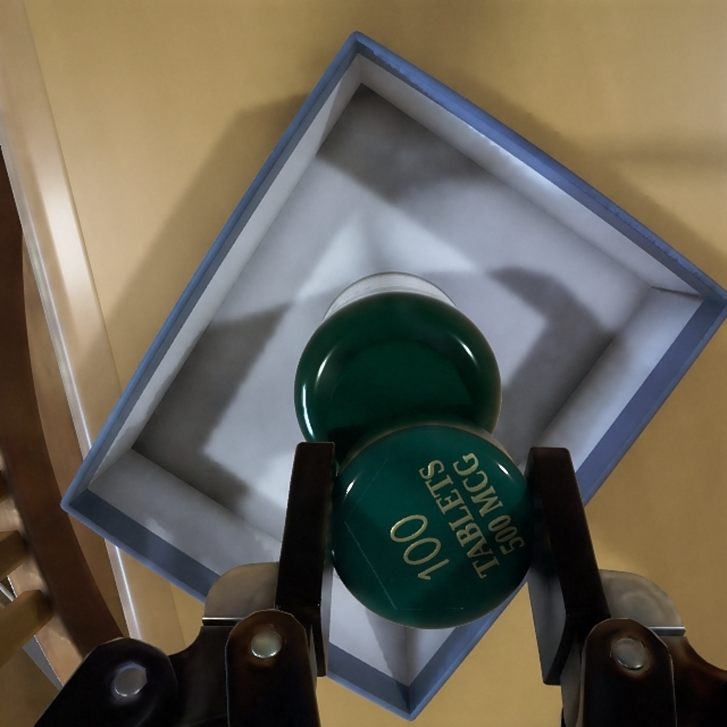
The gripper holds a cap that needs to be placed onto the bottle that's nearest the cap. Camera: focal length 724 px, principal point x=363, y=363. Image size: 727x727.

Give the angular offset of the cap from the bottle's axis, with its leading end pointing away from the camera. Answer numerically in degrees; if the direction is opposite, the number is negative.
+4

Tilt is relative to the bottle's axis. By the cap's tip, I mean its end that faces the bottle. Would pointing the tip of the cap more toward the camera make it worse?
No

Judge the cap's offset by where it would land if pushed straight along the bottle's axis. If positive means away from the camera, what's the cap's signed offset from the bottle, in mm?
+17.0 mm
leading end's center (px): x=426, y=502
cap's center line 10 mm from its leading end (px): x=429, y=518
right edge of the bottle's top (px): x=475, y=414
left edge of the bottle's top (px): x=326, y=435
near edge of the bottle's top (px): x=389, y=352
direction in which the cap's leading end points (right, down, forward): [0.04, -0.12, 0.99]
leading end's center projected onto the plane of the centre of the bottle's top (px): x=426, y=500
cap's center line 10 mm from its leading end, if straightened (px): x=430, y=521
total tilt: 4°
